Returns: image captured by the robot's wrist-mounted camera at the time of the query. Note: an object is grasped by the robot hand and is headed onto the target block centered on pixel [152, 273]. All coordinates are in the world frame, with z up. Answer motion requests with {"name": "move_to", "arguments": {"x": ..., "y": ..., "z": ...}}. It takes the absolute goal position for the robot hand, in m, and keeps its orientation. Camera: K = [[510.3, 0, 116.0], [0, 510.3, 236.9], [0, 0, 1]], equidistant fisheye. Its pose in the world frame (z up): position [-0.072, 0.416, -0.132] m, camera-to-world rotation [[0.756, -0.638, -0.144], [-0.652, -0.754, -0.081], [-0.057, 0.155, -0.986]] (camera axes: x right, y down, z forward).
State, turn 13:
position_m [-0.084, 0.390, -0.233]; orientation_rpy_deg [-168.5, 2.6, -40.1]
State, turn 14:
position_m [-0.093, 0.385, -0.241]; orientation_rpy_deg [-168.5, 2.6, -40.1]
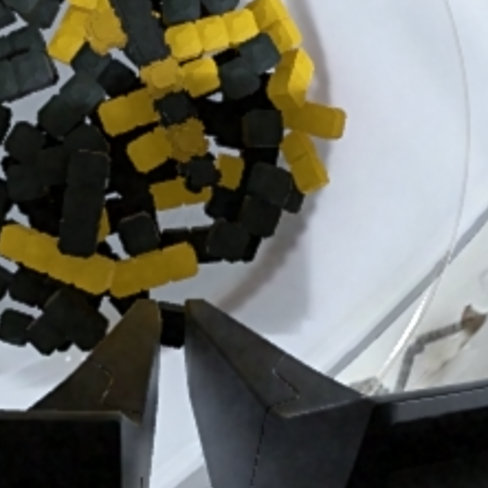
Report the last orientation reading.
[-168.5, 2.6, -40.1]
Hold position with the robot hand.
{"name": "move_to", "arguments": {"x": -0.093, "y": 0.385, "z": -0.241}}
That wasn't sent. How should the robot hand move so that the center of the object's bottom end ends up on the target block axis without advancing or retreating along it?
{"name": "move_to", "arguments": {"x": -0.089, "y": 0.395, "z": -0.241}}
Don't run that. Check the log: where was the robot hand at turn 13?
[-0.084, 0.390, -0.233]
